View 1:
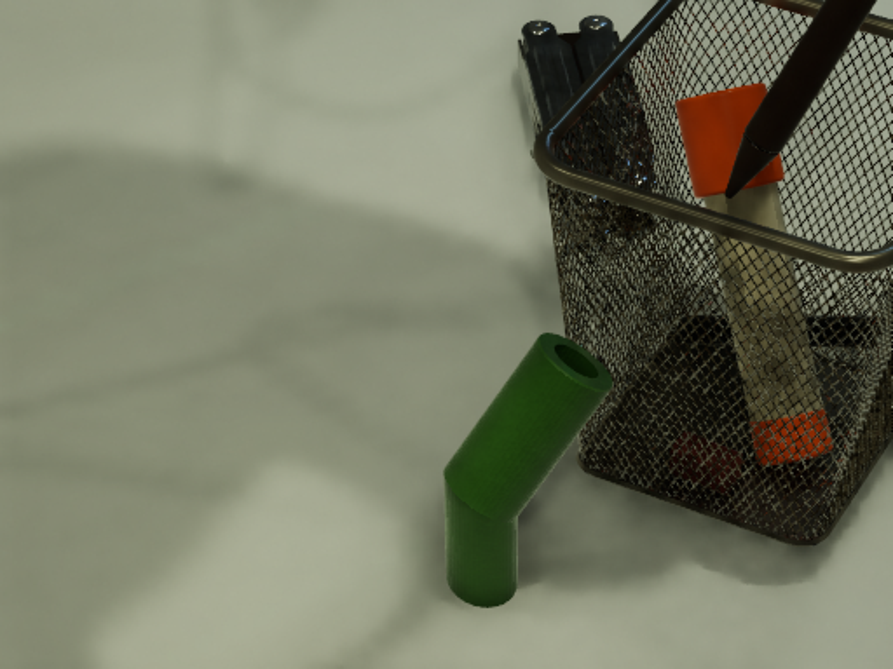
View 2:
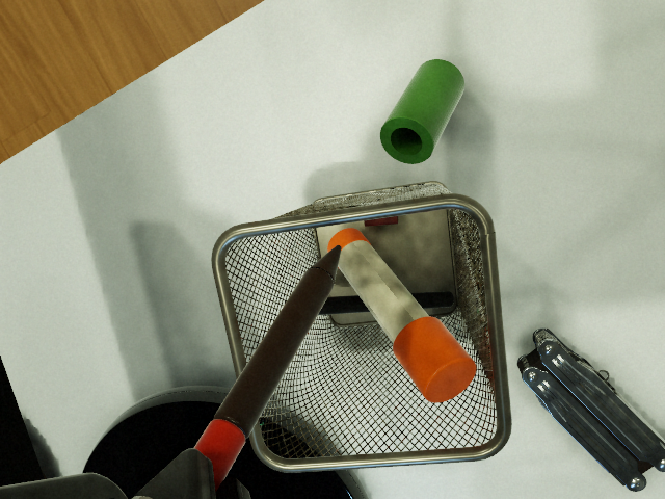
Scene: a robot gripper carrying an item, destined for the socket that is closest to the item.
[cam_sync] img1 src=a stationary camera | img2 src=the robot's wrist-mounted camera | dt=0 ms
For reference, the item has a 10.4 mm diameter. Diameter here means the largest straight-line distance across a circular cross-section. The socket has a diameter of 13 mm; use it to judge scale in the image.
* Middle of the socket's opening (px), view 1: [576, 361]
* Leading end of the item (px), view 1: [727, 196]
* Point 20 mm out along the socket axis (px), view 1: [621, 299]
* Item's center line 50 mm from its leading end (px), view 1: [834, 26]
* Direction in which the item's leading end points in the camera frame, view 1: [-0.46, 0.78, 0.43]
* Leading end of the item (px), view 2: [338, 247]
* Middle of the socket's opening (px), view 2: [406, 141]
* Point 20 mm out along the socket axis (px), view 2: [388, 173]
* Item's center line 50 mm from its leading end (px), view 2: [272, 357]
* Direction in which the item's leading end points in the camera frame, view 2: [0.38, -0.63, 0.68]
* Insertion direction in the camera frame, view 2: [0.41, -0.69, 0.59]
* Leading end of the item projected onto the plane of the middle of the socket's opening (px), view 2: [395, 149]
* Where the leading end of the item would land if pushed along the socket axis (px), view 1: [599, 372]
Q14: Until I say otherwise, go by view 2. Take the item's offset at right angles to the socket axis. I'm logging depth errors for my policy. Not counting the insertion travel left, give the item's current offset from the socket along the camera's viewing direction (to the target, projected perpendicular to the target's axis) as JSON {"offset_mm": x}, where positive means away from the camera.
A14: {"offset_mm": 7}
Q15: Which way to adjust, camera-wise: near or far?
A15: Near.
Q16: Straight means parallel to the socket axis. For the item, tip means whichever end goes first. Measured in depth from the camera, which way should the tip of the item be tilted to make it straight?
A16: Toward the camera
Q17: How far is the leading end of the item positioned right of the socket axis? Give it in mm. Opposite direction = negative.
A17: -2
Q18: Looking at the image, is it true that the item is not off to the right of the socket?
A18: Yes
